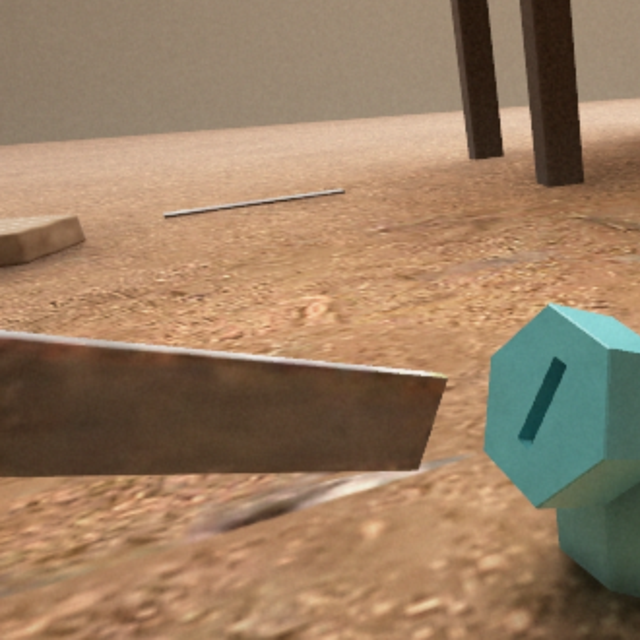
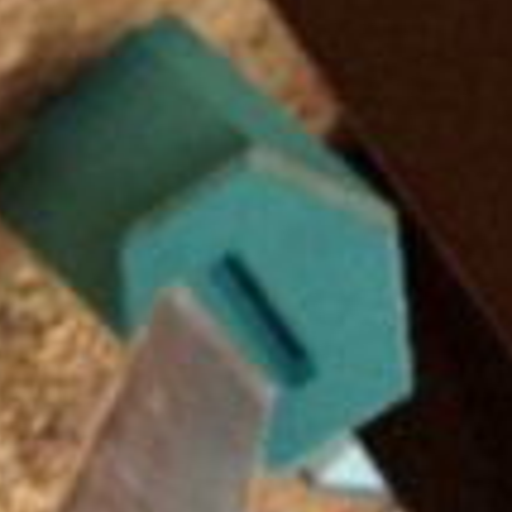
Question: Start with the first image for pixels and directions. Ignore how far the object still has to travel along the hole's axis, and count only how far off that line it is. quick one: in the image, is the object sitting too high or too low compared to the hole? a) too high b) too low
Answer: b
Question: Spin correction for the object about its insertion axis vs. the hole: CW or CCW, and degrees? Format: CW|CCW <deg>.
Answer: CW 7
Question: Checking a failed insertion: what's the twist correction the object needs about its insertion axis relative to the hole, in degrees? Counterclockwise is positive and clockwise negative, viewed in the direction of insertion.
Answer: -7°
